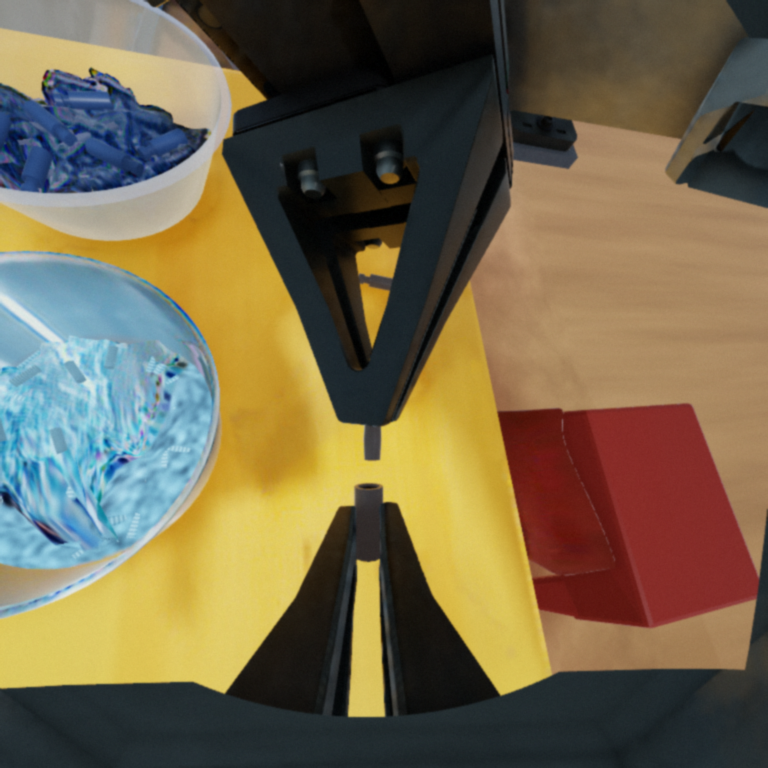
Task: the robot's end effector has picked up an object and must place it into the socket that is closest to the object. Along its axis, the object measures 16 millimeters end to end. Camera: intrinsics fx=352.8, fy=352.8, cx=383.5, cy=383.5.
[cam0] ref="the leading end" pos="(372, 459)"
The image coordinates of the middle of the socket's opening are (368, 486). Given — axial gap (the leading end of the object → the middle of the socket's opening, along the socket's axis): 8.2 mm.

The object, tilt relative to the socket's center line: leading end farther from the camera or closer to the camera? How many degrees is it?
0°
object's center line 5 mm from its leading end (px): (372, 442)
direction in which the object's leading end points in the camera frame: [-0.01, 1.00, -0.07]
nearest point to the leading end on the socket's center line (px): (369, 458)
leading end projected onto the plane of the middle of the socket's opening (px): (371, 488)
